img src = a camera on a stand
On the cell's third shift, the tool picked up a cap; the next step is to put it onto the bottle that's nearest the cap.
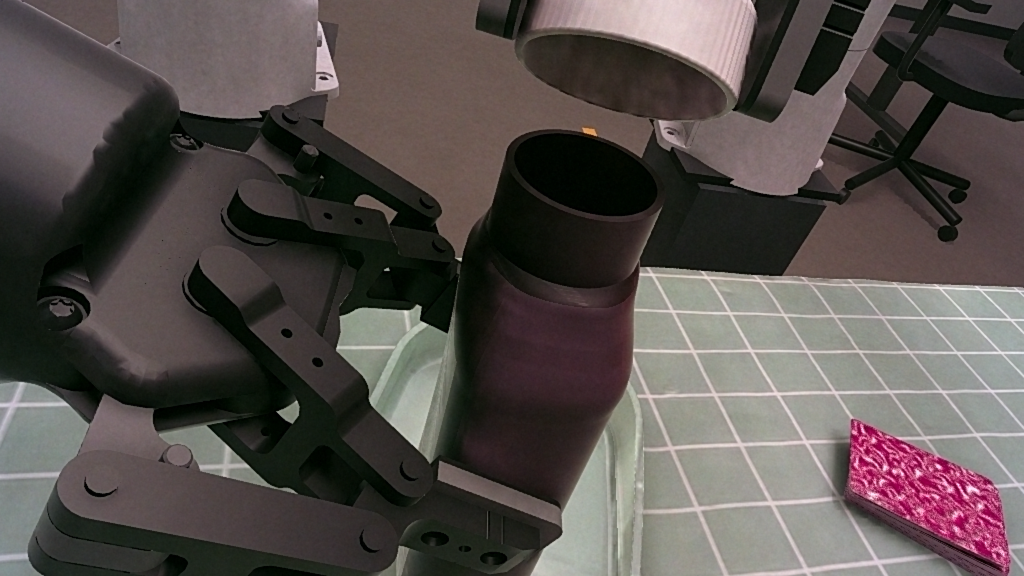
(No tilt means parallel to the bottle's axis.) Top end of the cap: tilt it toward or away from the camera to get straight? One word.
toward
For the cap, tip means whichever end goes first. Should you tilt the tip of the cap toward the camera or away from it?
away
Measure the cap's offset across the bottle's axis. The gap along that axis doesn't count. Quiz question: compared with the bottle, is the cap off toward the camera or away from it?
Toward it
